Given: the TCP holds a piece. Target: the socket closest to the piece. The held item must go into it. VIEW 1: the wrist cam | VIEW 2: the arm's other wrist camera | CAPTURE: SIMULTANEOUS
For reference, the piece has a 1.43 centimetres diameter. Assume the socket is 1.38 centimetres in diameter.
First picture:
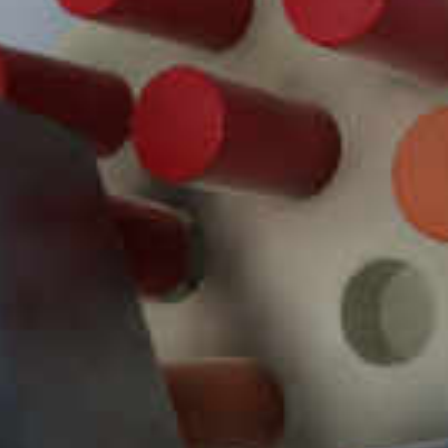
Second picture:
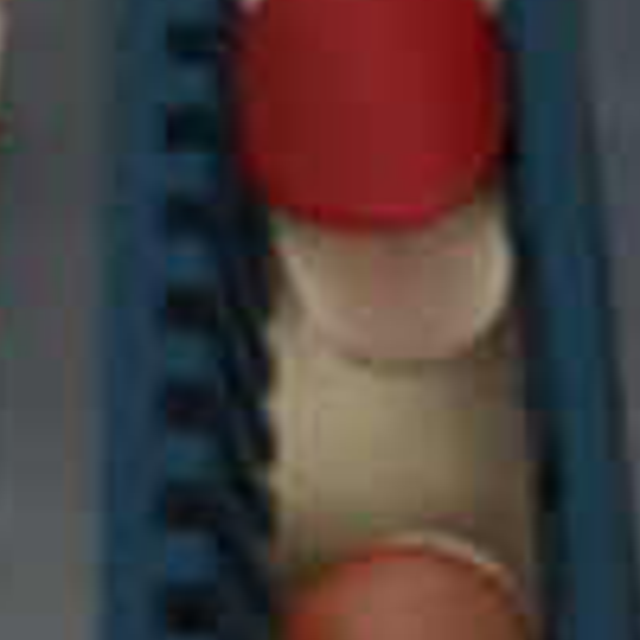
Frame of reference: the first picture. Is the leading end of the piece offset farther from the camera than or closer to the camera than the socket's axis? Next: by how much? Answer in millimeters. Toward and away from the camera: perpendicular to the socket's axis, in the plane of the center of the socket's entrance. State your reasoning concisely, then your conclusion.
Leading end at x=154, y=253, socket at x=168, y=255
Gap along the axis ≈ 3.7 mm
Pushed straight in, it lands at x=169, y=254
Its miss has a component of 0.9 px closer to the camera
Scale that way ≈ 5.36 px/mm
Offset = 0.9 / 5.36 = 0.2 mm
Answer: 0.2 mm closer
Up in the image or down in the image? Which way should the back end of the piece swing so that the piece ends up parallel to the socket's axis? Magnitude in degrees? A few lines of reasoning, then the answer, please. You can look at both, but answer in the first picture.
Leading end at x=154, y=253
10 mm back along its center line: x=108, y=244
If it were straight, that would be at x=110, y=249
The difference has a component of 4.9 px up in the image
At about 7.17 px/mm, that's 4.9 / 7.17 = 0.7 mm
Its back end leans asin(0.7 / 10) = 4° that way, so its leading end points down in the image
Answer: 4° down
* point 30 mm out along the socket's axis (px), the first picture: x=30, y=244
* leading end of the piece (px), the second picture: x=403, y=265
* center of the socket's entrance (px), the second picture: x=402, y=271
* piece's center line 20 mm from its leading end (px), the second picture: x=388, y=191
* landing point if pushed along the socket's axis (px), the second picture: x=405, y=271
